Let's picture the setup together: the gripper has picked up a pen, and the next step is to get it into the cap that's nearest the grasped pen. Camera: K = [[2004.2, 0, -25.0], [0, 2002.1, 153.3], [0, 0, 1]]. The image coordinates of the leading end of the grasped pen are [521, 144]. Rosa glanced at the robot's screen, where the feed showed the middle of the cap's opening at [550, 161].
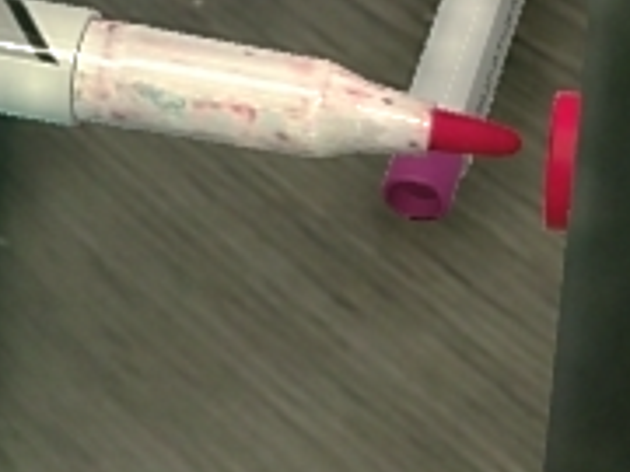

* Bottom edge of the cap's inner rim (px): [545, 220]
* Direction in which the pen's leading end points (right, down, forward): [0.94, 0.18, -0.29]
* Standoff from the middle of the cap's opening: 2.6 mm
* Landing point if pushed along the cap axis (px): [554, 147]
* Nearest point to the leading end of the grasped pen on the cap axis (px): [516, 158]
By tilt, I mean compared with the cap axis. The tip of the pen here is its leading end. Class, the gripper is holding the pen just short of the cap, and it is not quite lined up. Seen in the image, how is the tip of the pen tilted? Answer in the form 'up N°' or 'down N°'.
down 5°
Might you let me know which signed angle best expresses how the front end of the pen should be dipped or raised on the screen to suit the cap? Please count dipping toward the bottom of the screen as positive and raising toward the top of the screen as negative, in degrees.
-5°
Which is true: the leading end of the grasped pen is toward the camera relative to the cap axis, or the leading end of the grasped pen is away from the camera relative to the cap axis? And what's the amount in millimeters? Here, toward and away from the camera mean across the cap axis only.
Hard to tell from this view: somewhere between 3.0 mm toward and 22.0 mm away. A closer look or another angle would help.
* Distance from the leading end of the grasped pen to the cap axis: 4.9 mm
